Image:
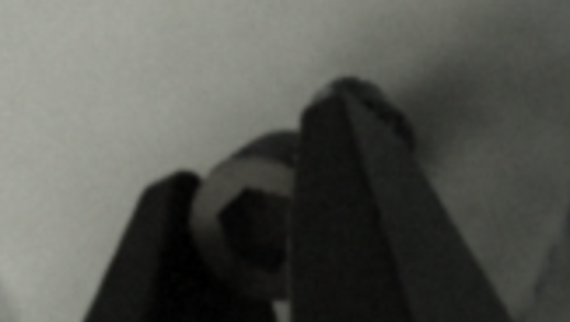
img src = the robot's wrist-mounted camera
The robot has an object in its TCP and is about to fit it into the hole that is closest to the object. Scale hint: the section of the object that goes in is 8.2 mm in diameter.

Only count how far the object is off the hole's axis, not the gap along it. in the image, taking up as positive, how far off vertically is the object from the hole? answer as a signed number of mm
-1 mm

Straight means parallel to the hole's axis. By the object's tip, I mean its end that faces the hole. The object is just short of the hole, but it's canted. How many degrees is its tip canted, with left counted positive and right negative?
-10.2°

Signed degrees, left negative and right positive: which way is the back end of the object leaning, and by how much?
-10.2°

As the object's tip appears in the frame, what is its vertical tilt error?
Tip tilted up

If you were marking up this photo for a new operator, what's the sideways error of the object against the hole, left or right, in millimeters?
Right, 3 mm

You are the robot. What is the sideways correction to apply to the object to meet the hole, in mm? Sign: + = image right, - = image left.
-3 mm

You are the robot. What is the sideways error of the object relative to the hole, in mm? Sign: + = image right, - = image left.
+3 mm
